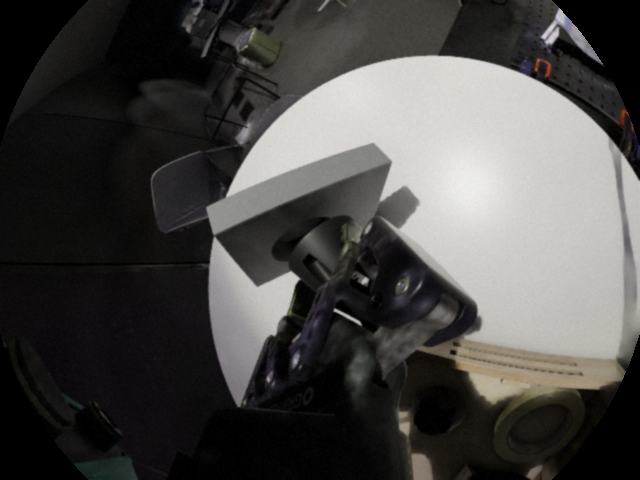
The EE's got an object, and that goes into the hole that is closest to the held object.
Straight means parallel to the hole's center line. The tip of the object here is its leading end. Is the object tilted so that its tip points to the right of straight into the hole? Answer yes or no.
no

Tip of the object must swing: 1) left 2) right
2

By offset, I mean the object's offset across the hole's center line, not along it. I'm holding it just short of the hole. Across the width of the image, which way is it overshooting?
To the right.

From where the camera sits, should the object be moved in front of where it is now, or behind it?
behind
